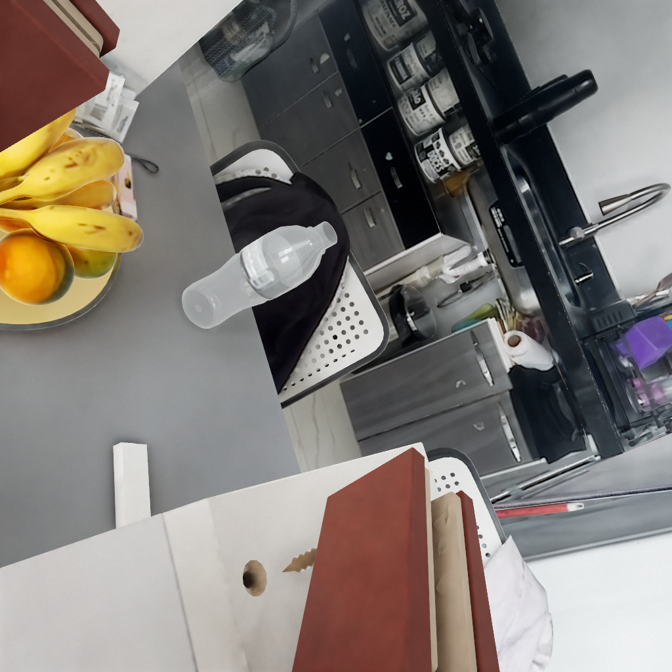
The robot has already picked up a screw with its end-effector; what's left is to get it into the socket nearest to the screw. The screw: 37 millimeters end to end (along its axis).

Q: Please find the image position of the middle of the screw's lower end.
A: (281, 572)
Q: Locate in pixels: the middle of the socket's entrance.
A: (254, 578)
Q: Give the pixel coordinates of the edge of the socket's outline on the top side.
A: (252, 562)
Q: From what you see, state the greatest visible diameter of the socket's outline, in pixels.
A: 31
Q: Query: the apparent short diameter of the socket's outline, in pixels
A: 20
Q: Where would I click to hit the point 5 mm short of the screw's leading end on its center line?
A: (298, 564)
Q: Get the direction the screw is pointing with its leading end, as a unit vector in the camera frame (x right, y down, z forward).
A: [-0.76, 0.51, 0.40]
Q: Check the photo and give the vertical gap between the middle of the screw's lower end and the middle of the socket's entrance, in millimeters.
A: 5.8
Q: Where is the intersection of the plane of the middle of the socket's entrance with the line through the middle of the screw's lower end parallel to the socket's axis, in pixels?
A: (262, 576)
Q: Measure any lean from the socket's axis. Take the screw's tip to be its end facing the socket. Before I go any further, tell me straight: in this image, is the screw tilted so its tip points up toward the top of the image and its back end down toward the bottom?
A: No
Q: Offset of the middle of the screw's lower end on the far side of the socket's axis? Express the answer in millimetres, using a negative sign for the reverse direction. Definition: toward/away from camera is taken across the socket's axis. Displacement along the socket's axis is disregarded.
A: 2.6
